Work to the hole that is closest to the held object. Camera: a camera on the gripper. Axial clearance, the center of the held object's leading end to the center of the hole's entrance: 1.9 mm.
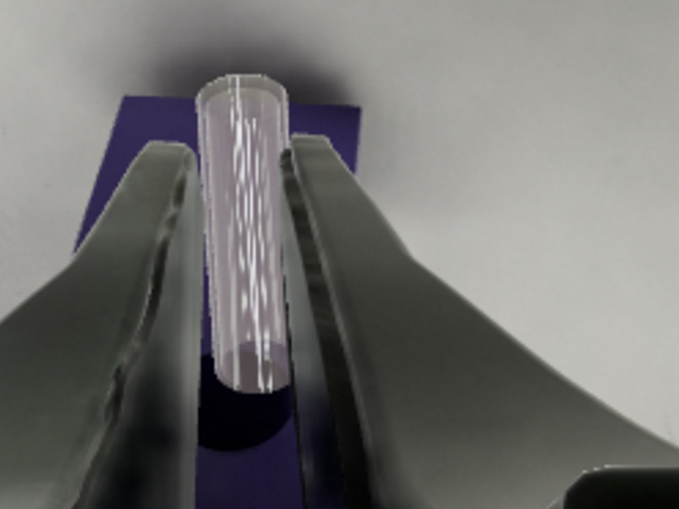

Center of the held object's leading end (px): x=258, y=364
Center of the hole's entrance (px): x=230, y=398
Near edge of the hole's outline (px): x=232, y=451
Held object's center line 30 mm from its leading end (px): x=243, y=135
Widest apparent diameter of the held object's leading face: 86 px
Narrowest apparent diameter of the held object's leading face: 57 px
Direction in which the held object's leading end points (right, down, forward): [0.04, 0.90, 0.43]
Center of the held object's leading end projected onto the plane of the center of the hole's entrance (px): x=258, y=375
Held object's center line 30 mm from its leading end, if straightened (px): x=248, y=159

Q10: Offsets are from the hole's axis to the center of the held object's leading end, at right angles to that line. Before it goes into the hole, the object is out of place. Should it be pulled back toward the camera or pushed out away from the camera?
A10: Pulled back

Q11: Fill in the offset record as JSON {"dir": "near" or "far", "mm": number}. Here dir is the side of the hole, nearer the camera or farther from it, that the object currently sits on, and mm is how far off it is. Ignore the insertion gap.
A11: {"dir": "far", "mm": 3.0}

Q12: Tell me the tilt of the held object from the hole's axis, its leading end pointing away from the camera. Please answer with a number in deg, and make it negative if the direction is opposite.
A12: -8
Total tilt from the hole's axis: 8°
